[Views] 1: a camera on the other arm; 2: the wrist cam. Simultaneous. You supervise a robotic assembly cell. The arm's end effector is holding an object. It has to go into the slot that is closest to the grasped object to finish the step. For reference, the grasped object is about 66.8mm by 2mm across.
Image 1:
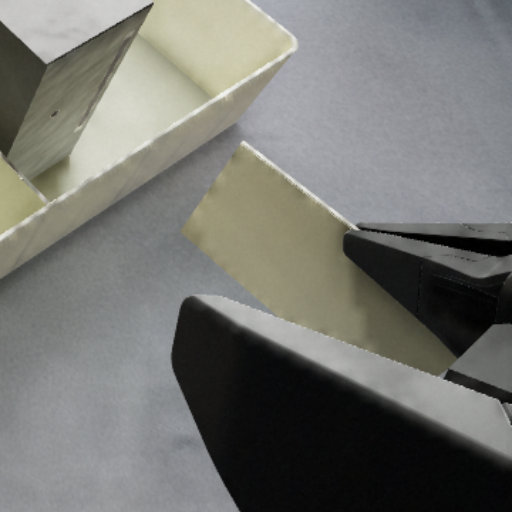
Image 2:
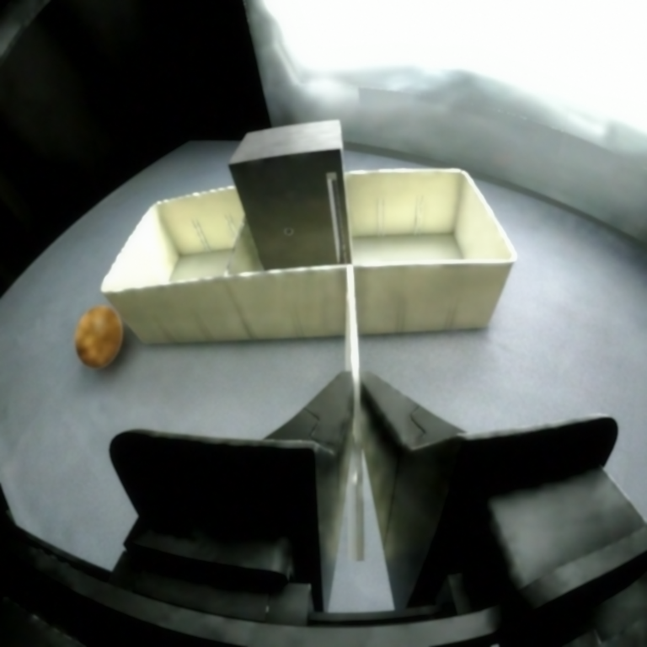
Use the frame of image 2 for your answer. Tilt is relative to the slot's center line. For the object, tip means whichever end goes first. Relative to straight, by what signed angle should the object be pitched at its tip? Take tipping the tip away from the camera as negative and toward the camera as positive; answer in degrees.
+5°
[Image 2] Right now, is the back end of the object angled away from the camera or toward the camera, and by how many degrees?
Toward the camera, 5 degrees
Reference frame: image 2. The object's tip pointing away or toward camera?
away
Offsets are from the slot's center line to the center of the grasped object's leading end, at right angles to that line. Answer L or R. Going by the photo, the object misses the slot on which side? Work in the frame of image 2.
R
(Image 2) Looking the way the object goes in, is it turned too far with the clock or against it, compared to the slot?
With it
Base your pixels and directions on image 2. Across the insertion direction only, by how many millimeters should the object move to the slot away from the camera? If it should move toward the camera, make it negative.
-6.8 mm
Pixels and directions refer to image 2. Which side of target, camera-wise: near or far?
Far.
